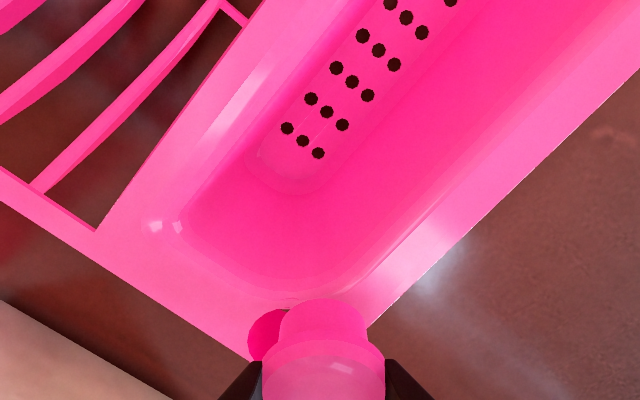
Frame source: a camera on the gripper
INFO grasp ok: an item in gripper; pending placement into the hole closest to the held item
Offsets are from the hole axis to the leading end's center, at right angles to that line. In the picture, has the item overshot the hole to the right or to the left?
It has overshot to the right.
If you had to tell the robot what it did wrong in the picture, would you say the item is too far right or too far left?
I'd say it's too far right.
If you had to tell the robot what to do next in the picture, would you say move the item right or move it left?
I'd say move it left.
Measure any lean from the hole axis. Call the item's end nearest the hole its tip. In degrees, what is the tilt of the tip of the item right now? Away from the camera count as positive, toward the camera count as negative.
-9°
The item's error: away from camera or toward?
Toward the camera.
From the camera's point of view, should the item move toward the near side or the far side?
Toward the far side.
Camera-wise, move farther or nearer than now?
Farther
